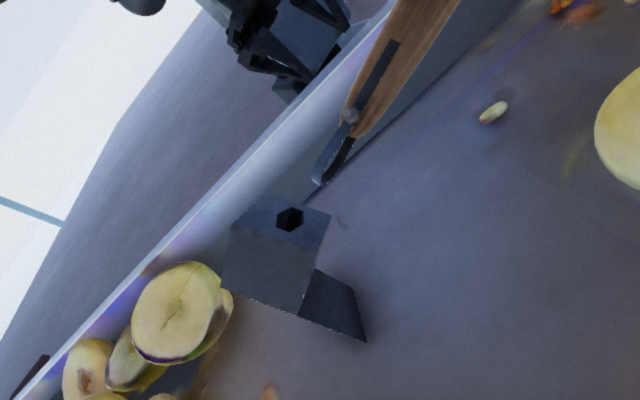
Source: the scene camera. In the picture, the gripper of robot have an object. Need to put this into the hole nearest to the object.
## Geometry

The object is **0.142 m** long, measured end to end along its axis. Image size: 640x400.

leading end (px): (317, 183)
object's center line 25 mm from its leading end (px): (350, 129)
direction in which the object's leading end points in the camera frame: [-0.50, 0.82, 0.28]
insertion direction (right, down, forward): [-0.27, 0.88, 0.39]
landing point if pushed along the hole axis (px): (304, 229)

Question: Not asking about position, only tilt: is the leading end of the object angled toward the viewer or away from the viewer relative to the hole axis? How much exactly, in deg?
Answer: 5° toward

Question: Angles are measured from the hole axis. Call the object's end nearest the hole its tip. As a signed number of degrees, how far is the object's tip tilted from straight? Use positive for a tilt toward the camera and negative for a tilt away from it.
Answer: +5°

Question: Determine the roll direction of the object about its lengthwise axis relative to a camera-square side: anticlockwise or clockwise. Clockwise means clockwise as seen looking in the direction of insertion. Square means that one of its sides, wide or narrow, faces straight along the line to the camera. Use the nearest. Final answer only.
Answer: clockwise

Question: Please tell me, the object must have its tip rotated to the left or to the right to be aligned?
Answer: To the right.

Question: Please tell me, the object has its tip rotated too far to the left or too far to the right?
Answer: Too far to the left.

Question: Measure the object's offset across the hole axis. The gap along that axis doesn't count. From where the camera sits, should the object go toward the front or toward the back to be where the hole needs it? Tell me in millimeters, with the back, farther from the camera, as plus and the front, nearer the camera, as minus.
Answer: +6 mm

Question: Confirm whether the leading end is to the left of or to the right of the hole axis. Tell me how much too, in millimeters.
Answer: 7 mm right
